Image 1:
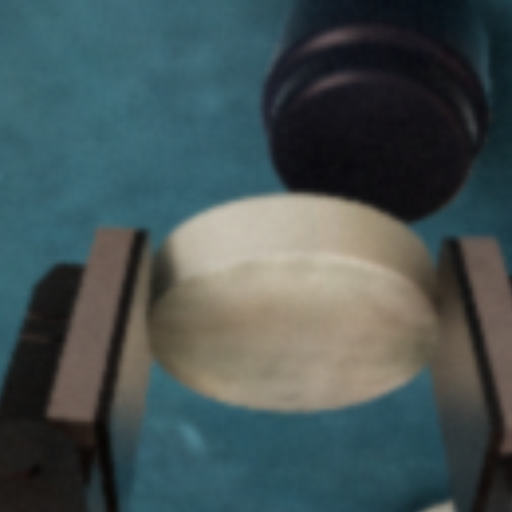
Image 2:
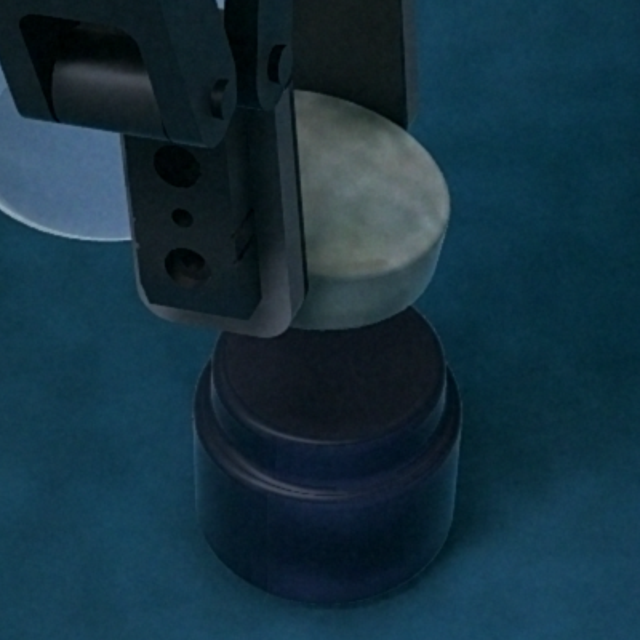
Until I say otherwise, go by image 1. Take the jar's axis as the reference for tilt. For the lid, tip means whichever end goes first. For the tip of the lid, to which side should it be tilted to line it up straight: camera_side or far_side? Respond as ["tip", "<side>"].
["tip", "far_side"]
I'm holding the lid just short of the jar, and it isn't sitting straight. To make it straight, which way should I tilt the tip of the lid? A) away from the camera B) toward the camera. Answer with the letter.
A
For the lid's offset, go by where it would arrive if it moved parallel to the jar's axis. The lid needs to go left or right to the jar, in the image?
Right
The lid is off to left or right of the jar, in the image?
Left
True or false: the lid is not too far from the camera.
True
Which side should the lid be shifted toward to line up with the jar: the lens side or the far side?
the far side
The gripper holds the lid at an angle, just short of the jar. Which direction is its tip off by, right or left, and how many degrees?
Left, 9 degrees
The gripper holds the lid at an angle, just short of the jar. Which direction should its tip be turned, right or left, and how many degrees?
Right, 9 degrees
